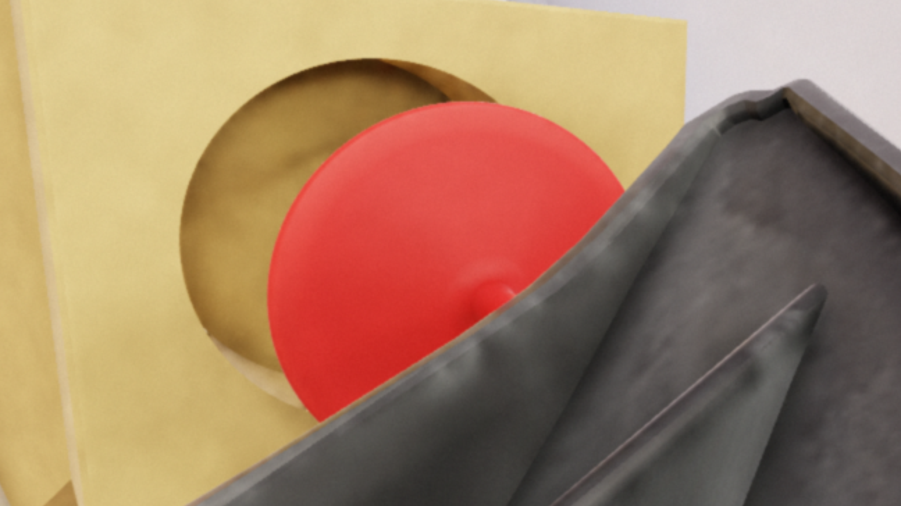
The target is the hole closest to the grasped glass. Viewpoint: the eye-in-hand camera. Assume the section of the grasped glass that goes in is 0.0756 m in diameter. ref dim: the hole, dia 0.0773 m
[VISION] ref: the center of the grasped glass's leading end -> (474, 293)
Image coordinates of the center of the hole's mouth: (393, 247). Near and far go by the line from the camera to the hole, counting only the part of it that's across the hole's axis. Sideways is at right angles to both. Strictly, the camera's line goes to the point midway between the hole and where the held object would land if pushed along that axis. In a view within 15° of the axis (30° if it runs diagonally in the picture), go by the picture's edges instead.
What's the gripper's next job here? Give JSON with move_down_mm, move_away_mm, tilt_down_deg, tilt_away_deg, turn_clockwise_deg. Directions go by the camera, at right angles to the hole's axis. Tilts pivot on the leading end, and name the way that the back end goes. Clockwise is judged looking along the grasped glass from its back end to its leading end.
{"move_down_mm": -0.3, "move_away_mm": -9.8, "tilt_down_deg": 0, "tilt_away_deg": -1, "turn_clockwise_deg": 0}
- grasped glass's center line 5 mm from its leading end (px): (483, 299)
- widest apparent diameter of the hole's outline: 386 px
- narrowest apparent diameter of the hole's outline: 362 px
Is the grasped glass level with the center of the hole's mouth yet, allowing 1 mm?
no
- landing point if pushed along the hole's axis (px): (433, 271)
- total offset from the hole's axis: 9.8 mm
